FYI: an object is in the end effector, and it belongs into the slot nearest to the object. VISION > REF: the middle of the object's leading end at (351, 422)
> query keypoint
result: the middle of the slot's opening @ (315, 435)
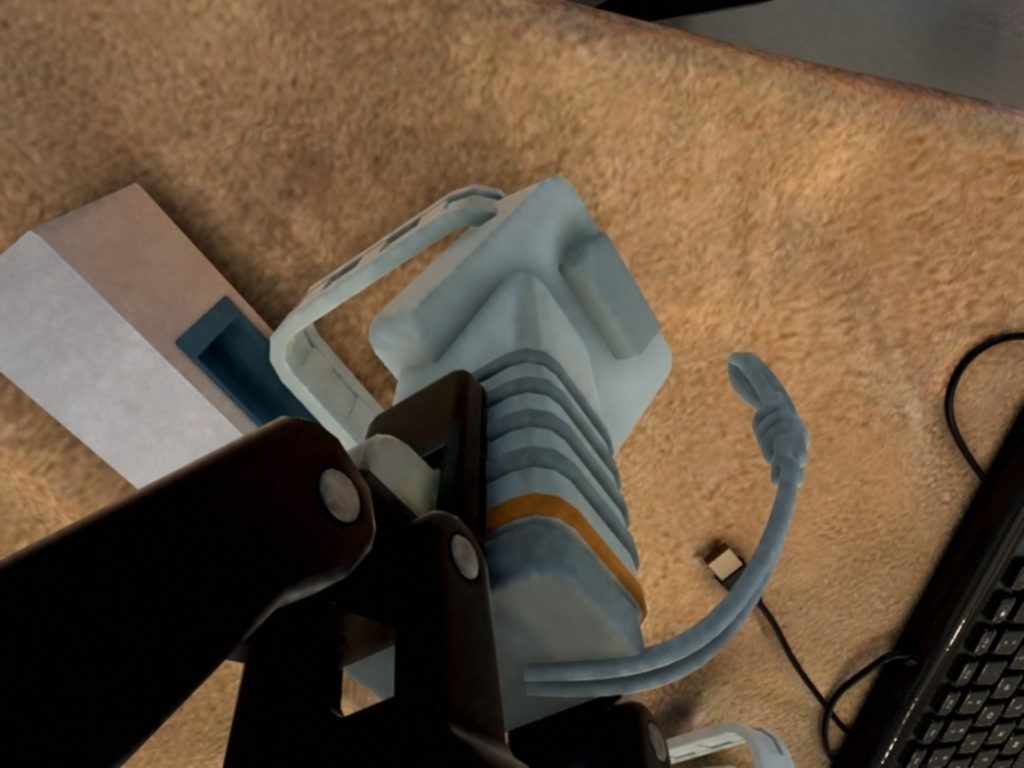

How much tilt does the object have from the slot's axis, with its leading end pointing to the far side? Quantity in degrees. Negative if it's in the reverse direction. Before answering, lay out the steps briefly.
Leading end at (351, 422)
50 mm back along its center line: (488, 342)
If it were straight, that would be at (487, 343)
The difference has a component of 1.2 px to the far side
At about 1.12 px/mm, that's 1.2 / 1.12 = 1.1 mm
Its back end leans asin(1.1 / 50) = 1° that way, so its leading end points to the near side
Final answer: -1
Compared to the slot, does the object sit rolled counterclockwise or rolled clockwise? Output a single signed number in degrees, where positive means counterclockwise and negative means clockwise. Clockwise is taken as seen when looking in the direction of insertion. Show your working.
Across its leading end, its midline runs from (282, 345) to (413, 491)
Matched to the slot, that would run from (281, 346) to (413, 490)
So it's rolled about 0°
Final answer: 0
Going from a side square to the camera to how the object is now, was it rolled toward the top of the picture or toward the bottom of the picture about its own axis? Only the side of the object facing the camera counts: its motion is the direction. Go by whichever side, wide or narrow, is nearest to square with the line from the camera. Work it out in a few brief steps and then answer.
Across its leading end, its midline runs from (282, 345) to (413, 491)
Square to the camera, that would run from (298, 334) to (403, 509)
So it's rolled about 20° toward the bottom of the picture
Final answer: Down
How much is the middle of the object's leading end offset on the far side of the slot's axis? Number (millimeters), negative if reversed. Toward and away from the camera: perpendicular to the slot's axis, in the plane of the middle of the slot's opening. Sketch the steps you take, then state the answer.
Leading end at (351, 422), slot at (315, 435)
Gap along the axis ≈ 6.3 mm
Pushed straight in, it lands at (335, 432)
Its miss has a component of 19.0 px to the far side
Scale that way ≈ 1.95 px/mm
Offset = 19.0 / 1.95 = 9.7 mm
Final answer: 9.7
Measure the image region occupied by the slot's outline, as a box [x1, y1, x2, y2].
[196, 314, 405, 551]
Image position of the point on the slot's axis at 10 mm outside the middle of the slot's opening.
(341, 420)
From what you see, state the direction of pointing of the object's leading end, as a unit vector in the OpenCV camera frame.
[-0.84, 0.46, 0.29]
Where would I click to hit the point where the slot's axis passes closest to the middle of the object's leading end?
(331, 425)
